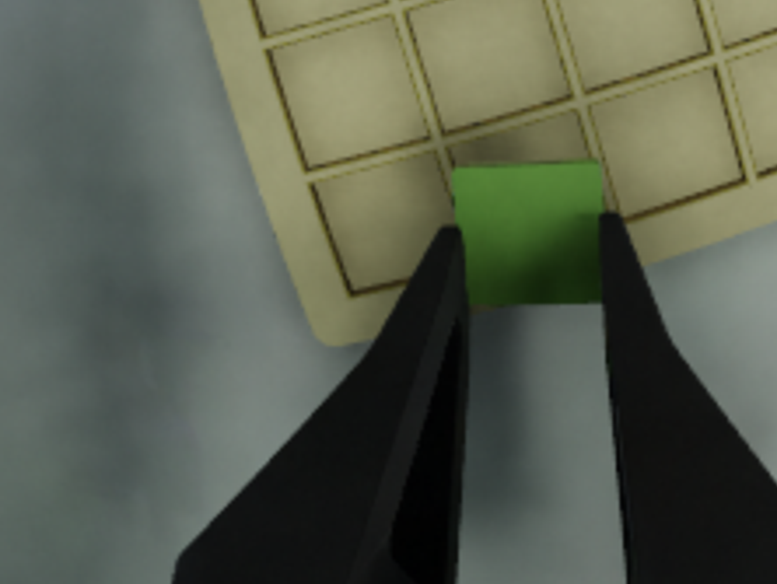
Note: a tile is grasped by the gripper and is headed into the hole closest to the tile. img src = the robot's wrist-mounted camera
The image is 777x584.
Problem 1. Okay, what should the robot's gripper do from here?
Tilt the tile's tail end 10° right and 5° farther from the camera, pivoting on its leading end. Twist it 12° counterclockwise, as seen from its tail end. Move the tile 0.6 mm right and 0.5 mm farther from the camera. Then push it straight in.

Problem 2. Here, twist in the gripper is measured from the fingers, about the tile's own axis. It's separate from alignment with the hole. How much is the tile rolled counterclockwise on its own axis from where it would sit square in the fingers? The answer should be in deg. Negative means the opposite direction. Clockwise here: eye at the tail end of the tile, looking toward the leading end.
1
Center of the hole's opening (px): [530, 189]
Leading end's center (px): [532, 230]
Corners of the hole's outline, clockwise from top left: [447, 147], [576, 110], [611, 227], [485, 263]
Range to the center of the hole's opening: 18.0 cm
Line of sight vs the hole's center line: 17°
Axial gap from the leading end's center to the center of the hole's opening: 26.9 mm
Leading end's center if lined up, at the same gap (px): [536, 233]
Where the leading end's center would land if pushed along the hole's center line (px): [526, 186]
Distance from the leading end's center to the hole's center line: 0.8 mm
